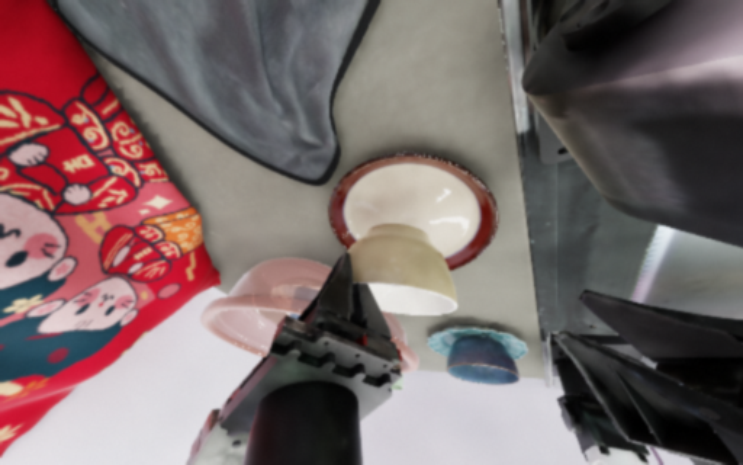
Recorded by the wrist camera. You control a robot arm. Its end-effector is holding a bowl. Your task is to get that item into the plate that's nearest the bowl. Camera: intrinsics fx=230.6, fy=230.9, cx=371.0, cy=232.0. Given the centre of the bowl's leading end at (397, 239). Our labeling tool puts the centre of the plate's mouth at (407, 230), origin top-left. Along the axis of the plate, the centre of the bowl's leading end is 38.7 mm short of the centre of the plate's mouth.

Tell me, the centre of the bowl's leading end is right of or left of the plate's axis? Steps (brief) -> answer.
Leading end at (397, 239), plate at (407, 230)
Gap along the axis ≈ 38.7 mm
Pushed straight in, it lands at (400, 215)
Its miss has a component of 8.3 px left
Scale that way ≈ 0.83 px/mm
Offset = 8.3 / 0.83 = 10.0 mm
Answer: left
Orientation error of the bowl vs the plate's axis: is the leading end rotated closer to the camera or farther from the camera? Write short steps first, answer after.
If it were straight, the bowl would be seen about 48° from end-on
It's seen about 64° from end-on
Its rear end leans 64 - 48 = 16° farther from the camera, so its leading end points closer to the camera
Answer: closer
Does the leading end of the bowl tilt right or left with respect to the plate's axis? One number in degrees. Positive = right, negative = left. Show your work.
Leading end at (397, 239)
50 mm back along its center line: (392, 285)
If it were straight, that would be at (391, 279)
The difference has a component of 1.7 px right
At about 1.05 px/mm, that's 1.7 / 1.05 = 1.6 mm
Its rear end leans asin(1.6 / 50) = 2° that way, so its leading end points left
Answer: -2
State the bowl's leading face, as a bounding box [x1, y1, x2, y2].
[364, 222, 431, 253]
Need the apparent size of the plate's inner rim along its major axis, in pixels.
164
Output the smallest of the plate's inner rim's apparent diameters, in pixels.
117
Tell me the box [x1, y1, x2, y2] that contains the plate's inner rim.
[331, 157, 494, 274]
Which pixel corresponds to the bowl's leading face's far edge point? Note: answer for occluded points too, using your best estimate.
(396, 252)
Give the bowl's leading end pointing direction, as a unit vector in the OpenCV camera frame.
[0.14, -0.88, 0.46]
